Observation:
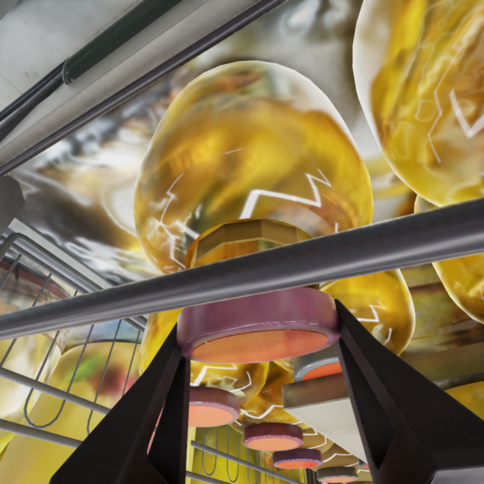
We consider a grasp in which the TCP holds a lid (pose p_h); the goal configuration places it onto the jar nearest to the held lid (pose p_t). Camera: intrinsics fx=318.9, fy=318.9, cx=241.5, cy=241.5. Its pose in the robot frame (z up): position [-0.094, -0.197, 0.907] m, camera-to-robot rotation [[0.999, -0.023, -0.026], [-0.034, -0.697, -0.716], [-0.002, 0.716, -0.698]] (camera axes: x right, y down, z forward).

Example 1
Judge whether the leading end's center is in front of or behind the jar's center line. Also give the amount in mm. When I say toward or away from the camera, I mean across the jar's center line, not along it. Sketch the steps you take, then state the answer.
Leading end at (256, 316), jar at (254, 283)
Gap along the axis ≈ 12.2 mm
Pushed straight on, it lands at (255, 294)
Its miss has a component of 10.7 px away from the viewer
Scale that way ≈ 1.22 px/mm
Offset = 10.7 / 1.22 = 8.8 mm
=> 8.8 mm behind
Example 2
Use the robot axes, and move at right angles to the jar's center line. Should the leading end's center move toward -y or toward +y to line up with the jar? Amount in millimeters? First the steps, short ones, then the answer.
Move to the right ≈ -0.3 mm, along [1.00, 0.02, 0.00]
Move away from the viewer ≈ -8.8 mm, along [0.02, -1.00, 0.00]
y: -0.3 × 0.02 + -8.8 × -1.0 = 8.8 mm
=> 8.8 mm +y
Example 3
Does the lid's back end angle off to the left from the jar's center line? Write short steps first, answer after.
Leading end at (256, 316)
10 mm back along its center line: (259, 337)
If it were straight, that would be at (257, 335)
The difference has a component of 1.7 px to the right
At about 2.23 px/mm, that's 1.7 / 2.23 = 0.8 mm
Its back end leans asin(0.8 / 10) = 5° that way, so its leading end points to the left
=> no
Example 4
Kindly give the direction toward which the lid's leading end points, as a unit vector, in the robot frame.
[-0.08, 0.24, -0.97]
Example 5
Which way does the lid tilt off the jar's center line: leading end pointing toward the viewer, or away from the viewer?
toward
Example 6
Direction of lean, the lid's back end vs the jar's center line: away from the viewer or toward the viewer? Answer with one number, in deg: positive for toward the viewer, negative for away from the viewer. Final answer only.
-14
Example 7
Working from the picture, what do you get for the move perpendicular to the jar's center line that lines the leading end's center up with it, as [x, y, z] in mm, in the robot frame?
[-0.5, 8.8, 0.0]
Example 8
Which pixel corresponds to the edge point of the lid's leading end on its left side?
(179, 323)
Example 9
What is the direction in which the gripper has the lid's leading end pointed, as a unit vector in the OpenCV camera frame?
[-0.09, -0.86, 0.51]
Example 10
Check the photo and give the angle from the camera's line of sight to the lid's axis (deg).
73
